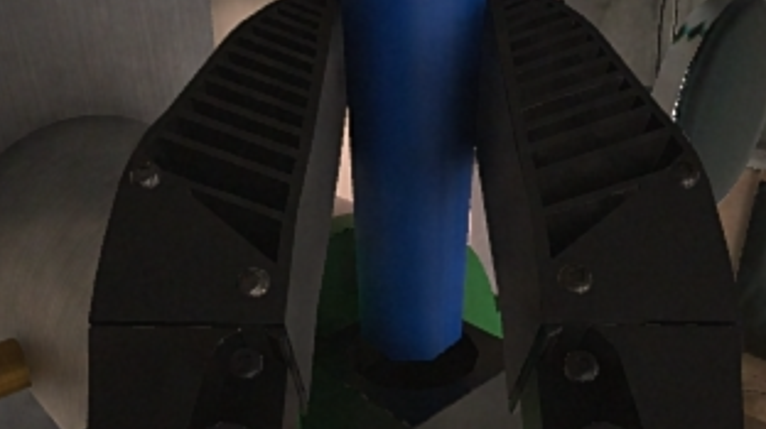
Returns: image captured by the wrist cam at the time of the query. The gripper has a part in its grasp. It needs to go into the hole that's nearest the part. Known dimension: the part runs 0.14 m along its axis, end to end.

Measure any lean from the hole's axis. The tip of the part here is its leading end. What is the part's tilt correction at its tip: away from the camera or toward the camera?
The tip needs 15° toward the camera.

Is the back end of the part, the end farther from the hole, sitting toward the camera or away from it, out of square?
Toward the camera

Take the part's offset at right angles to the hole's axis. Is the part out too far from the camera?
Yes

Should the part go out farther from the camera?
No

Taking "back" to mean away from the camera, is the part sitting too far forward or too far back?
too far back
